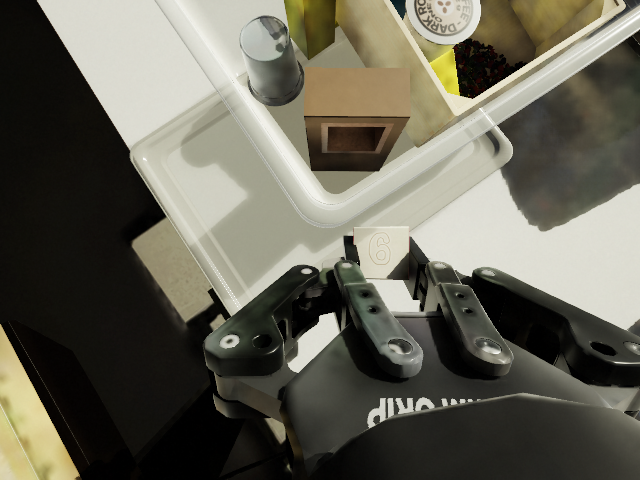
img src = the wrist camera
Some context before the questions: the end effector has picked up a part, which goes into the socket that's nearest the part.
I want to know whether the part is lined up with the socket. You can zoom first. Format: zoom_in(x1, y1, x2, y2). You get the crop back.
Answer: zoom_in(260, 80, 530, 350)
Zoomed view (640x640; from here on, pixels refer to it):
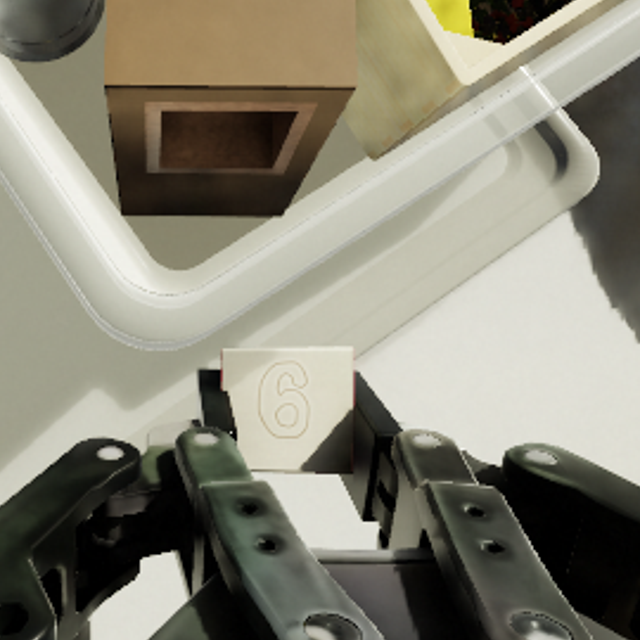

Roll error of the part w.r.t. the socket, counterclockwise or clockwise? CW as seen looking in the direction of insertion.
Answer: counterclockwise

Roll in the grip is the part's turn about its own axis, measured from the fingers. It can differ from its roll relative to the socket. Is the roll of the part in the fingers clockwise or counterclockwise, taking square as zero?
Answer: counterclockwise

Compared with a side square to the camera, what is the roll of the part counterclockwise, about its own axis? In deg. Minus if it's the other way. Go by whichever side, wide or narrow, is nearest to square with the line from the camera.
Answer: -3

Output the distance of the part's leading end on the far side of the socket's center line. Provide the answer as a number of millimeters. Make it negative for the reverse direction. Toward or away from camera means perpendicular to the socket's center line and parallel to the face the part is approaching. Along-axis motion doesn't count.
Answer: -1.3

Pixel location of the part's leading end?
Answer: (283, 354)

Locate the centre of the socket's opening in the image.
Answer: (222, 142)

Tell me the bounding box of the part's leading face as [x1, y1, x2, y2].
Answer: [221, 346, 353, 361]

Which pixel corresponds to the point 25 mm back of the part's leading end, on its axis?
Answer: (284, 452)

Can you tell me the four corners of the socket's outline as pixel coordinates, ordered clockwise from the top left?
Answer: (161, 110), (298, 111), (272, 168), (159, 167)

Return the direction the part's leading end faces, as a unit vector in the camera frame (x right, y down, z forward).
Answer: [0.02, -1.00, 0.09]

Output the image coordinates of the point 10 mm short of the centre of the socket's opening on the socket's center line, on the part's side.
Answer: (222, 177)

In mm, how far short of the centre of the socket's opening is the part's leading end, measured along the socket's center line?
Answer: 59.0 mm

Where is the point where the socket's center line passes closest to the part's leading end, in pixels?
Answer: (221, 356)

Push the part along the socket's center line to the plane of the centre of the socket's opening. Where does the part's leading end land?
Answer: (282, 136)
